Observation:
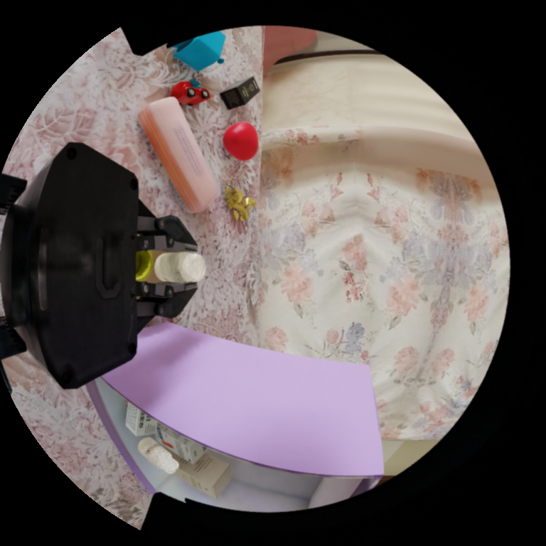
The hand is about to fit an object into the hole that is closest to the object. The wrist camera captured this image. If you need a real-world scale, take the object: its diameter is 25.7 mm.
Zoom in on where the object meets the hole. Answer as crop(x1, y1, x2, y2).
crop(110, 200, 220, 310)
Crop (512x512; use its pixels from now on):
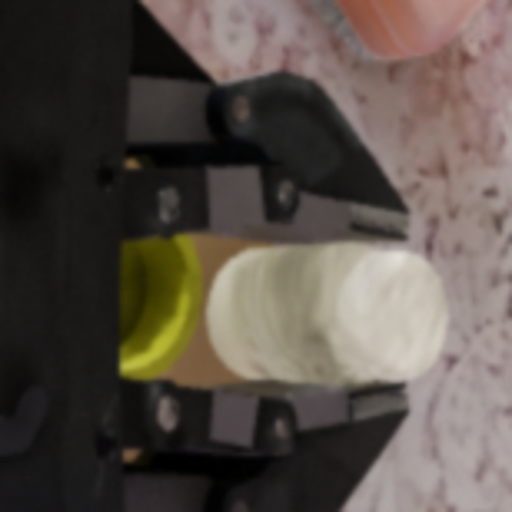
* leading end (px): (256, 314)
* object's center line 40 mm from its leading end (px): (392, 316)
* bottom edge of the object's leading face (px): (251, 379)
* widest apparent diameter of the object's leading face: 131 px
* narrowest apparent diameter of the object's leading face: 101 px
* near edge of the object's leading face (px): (203, 307)
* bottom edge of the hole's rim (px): (119, 370)
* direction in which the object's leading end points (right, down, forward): [-0.92, -0.03, 0.40]
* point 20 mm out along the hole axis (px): (179, 299)
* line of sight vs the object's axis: 35.7°
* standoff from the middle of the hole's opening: 13.2 mm
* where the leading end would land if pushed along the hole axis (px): (220, 309)
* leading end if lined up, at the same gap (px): (160, 296)
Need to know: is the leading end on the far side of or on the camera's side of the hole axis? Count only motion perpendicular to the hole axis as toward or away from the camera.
far side
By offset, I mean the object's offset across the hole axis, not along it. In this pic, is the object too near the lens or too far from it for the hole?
Too far
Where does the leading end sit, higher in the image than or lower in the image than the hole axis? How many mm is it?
lower, 0.9 mm
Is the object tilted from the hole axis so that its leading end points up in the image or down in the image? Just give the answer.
down
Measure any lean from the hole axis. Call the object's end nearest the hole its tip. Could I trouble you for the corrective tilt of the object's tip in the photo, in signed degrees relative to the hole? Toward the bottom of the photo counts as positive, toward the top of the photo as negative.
-3.8°
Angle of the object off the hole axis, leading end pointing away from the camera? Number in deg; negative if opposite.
0.9
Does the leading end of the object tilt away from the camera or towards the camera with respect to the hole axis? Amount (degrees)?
away, 0.9°
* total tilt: 3.9°
